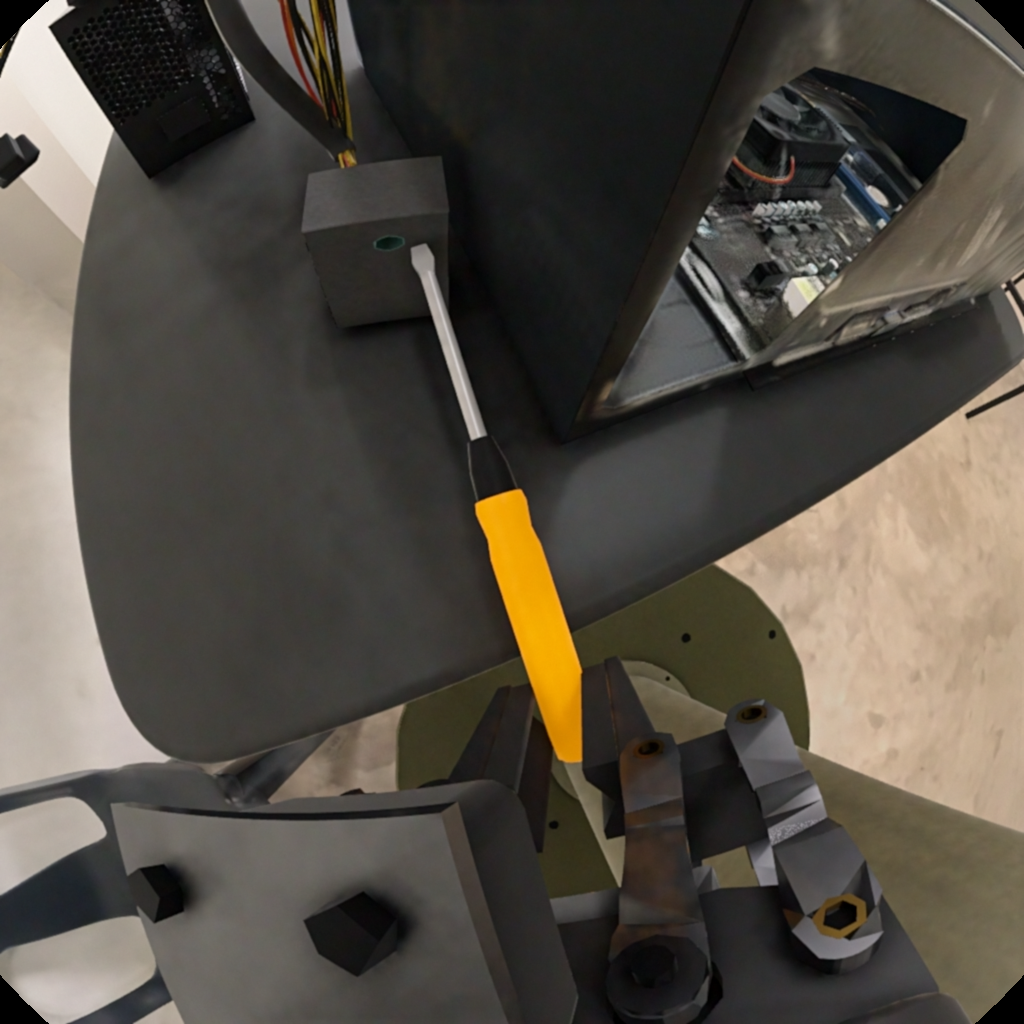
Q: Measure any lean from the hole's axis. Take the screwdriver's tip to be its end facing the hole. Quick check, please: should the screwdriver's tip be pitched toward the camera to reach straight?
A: No

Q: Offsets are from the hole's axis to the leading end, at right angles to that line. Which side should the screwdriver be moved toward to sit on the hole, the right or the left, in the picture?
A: left

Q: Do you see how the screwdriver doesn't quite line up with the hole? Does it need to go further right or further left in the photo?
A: It needs to go further left.

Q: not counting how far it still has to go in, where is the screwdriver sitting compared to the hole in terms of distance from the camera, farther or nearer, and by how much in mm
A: farther, 0.8 mm

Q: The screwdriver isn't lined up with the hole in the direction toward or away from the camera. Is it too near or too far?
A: Too far

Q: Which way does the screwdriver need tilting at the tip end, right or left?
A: Right

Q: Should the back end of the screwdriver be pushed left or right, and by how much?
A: Left, 9°

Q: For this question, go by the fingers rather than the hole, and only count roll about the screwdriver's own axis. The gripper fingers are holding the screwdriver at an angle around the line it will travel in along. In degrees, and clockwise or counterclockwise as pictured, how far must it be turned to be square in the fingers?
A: 10 degrees, counterclockwise

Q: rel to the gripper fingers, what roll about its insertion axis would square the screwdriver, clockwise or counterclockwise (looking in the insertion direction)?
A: counterclockwise
